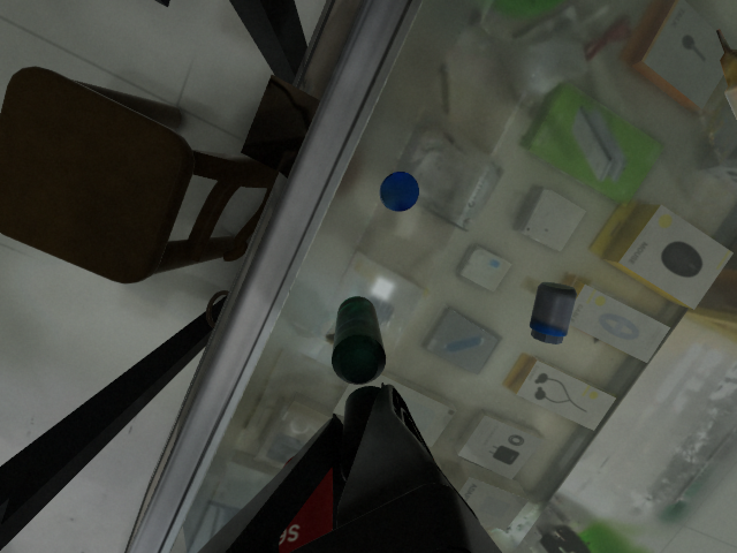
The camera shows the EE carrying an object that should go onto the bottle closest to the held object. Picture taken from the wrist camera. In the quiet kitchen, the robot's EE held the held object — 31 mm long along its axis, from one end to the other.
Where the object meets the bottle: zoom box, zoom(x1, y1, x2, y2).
zoom(290, 330, 410, 450)
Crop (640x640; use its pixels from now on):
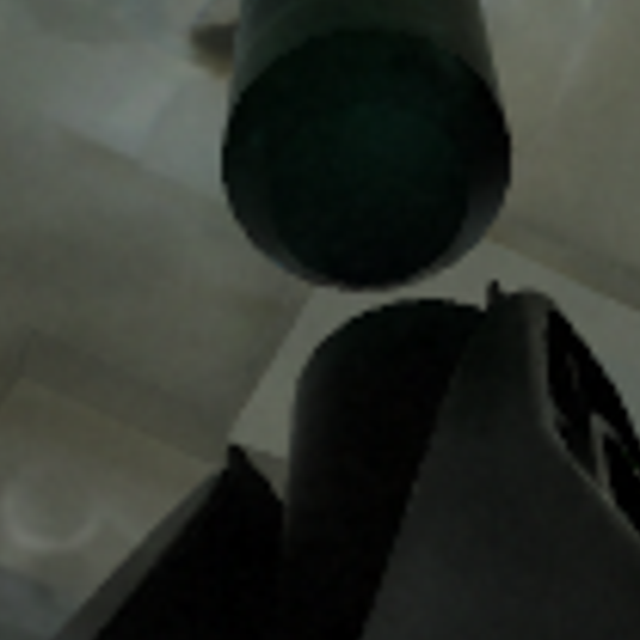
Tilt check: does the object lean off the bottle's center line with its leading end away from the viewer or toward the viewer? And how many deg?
3° toward
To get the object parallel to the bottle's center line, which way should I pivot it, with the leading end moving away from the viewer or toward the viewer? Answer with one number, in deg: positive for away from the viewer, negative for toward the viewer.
3
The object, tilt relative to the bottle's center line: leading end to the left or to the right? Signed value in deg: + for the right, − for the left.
2
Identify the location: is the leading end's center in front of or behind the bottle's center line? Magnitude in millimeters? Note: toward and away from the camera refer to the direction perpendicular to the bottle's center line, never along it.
4.0 mm behind
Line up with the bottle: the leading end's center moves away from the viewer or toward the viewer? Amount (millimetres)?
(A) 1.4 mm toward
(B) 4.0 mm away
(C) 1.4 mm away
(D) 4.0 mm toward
D
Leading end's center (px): (424, 413)
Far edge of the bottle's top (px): (376, 292)
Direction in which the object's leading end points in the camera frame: [-0.02, -0.27, 0.96]
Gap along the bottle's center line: 28.1 mm
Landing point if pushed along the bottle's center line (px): (408, 231)
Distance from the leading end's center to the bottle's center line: 5.3 mm
